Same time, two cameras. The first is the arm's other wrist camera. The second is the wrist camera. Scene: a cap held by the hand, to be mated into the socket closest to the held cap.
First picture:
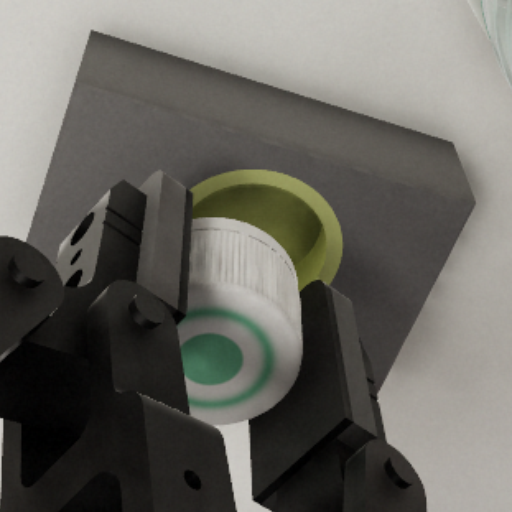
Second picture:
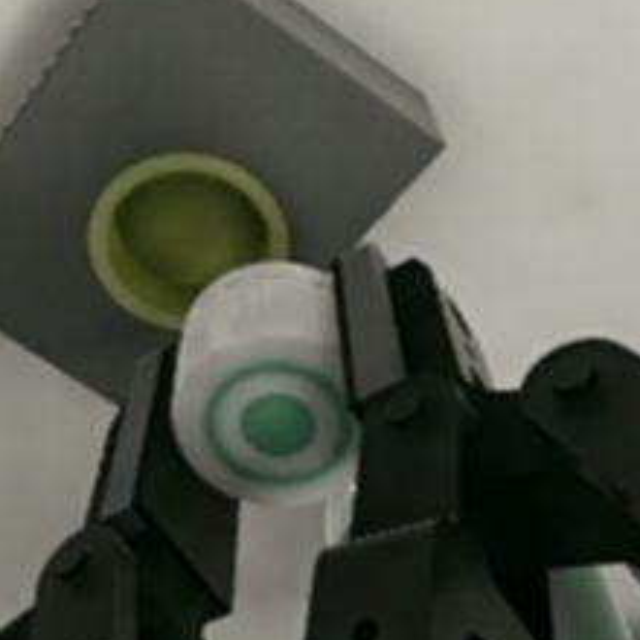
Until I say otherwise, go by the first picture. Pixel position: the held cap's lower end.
x=213, y=287
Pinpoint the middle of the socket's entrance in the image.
x=251, y=248
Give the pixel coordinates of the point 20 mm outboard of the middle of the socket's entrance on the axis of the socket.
x=252, y=305
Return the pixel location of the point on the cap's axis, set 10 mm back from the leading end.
x=211, y=322
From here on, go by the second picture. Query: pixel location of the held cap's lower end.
x=277, y=344
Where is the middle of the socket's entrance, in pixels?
x=187, y=245
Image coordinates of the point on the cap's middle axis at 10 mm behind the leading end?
x=277, y=383
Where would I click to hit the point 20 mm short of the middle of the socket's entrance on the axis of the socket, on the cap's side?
x=178, y=301
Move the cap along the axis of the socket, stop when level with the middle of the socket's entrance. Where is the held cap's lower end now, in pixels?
x=275, y=236
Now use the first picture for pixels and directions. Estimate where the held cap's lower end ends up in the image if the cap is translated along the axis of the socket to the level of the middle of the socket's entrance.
x=216, y=186
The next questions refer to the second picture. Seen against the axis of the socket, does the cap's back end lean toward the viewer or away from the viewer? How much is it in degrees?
1 degree toward
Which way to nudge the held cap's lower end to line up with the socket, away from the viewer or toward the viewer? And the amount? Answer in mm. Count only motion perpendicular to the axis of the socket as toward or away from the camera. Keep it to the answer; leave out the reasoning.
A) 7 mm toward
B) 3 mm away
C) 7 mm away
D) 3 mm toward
B
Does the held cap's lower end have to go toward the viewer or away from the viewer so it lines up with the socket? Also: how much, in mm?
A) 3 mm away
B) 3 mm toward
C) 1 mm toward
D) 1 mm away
A
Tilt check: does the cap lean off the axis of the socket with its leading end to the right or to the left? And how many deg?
0 degrees
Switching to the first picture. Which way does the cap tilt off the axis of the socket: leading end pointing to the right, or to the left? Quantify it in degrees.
1 degree right
